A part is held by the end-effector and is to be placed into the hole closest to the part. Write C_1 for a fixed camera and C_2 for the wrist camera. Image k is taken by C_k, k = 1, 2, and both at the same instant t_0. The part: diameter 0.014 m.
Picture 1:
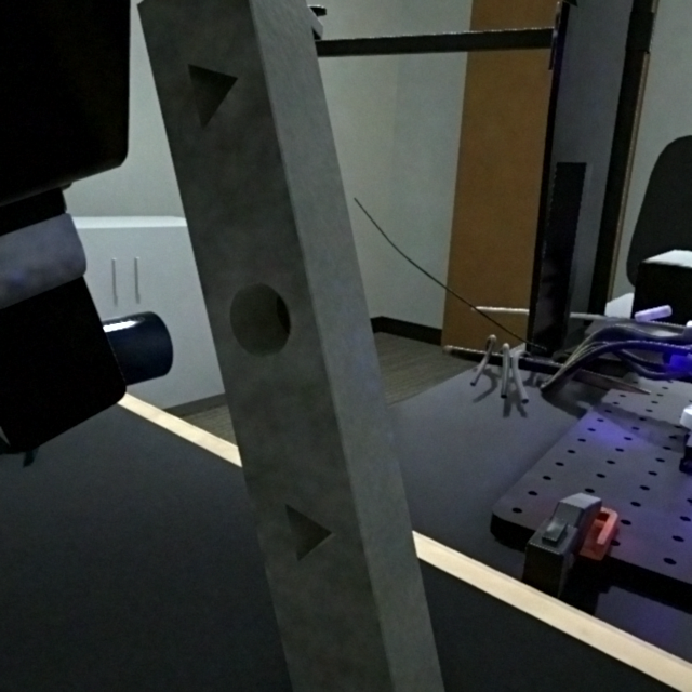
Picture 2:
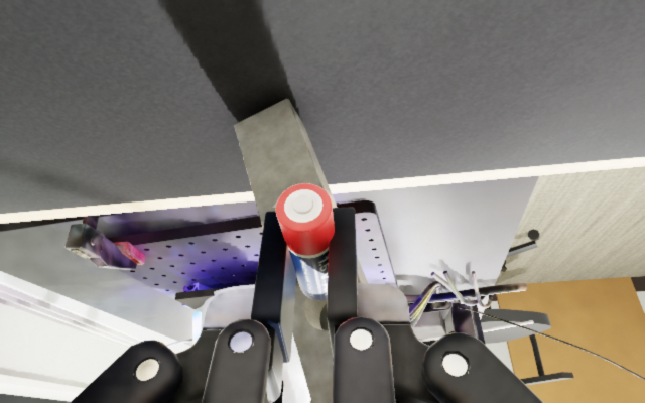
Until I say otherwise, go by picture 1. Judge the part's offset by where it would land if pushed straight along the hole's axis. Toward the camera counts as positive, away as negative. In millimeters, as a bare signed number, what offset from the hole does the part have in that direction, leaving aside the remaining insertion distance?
-6.3

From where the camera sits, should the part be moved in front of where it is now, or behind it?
in front

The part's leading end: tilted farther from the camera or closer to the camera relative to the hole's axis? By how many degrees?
closer, 14°

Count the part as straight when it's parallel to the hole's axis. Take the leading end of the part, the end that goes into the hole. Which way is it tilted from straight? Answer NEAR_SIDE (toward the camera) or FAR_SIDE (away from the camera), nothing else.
NEAR_SIDE
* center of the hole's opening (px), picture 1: [259, 320]
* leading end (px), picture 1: [158, 343]
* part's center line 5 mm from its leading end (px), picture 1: [136, 348]
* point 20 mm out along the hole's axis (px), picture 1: [201, 335]
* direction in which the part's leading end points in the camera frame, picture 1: [0.70, -0.21, 0.68]
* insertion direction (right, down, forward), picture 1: [0.50, -0.19, 0.84]
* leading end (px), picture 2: [319, 281]
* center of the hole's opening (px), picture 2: [326, 306]
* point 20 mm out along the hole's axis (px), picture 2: [309, 293]
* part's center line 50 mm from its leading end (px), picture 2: [303, 204]
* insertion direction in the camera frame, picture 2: [0.31, 0.45, 0.84]
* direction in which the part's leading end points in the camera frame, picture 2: [0.08, 0.53, 0.84]
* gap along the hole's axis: 26.5 mm
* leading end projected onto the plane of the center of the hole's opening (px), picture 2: [341, 301]
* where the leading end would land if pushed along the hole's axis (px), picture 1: [239, 322]

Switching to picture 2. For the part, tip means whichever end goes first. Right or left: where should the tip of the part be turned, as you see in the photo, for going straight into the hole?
right

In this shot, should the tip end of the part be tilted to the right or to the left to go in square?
It should be tilted to the right.

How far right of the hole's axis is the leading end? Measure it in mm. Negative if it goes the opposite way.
6.1

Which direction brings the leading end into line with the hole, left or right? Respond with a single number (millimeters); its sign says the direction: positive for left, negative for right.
6.1
